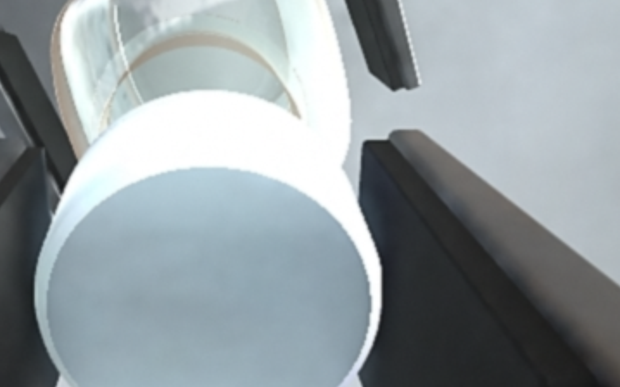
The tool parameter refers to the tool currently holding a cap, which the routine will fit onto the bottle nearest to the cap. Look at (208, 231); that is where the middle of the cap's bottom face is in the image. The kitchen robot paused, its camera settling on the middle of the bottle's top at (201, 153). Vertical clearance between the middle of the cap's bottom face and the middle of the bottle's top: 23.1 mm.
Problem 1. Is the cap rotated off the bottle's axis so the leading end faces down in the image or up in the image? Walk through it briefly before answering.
Leading end at (208, 231)
20 mm back along its center line: (208, 315)
If it were straight, that would be at (211, 295)
The difference has a component of 21.3 px down in the image
At about 8.63 px/mm, that's 21.3 / 8.63 = 2.5 mm
Its back end leans asin(2.5 / 20) = 7° that way, so its leading end points up in the image
Answer: up
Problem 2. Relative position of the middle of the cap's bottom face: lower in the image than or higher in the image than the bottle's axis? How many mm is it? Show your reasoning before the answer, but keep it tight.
Leading end at (208, 231), bottle at (201, 153)
Gap along the axis ≈ 23.1 mm
Pushed straight on, it lands at (205, 183)
Its miss has a component of 29.2 px down in the image
Scale that way ≈ 6.2 px/mm
Offset = 29.2 / 6.2 = 4.7 mm
Answer: 4.7 mm lower
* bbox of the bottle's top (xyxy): [96, 45, 306, 251]
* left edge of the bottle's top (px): (95, 154)
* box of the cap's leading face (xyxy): [63, 90, 353, 349]
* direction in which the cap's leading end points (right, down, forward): [0.01, -0.47, 0.88]
